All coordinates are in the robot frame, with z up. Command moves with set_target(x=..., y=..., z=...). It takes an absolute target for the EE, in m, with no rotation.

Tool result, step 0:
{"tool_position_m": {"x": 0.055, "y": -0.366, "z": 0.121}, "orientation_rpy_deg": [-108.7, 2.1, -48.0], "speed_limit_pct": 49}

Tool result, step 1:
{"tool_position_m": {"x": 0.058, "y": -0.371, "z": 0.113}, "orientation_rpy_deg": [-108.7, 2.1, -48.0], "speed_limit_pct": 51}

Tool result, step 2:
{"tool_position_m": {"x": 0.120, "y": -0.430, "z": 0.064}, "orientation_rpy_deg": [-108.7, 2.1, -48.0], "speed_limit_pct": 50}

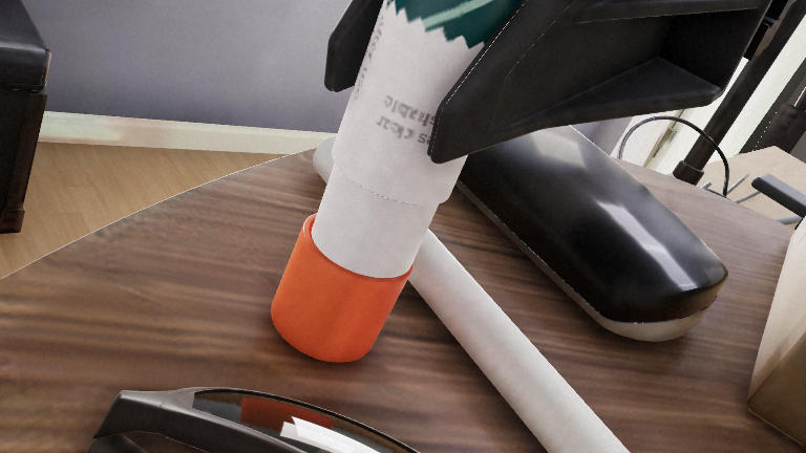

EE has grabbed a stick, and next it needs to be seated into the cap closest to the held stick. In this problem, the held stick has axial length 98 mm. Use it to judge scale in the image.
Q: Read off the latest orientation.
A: [-108.7, 2.1, -48.0]
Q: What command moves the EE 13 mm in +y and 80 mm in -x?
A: set_target(x=0.040, y=-0.417, z=0.064)
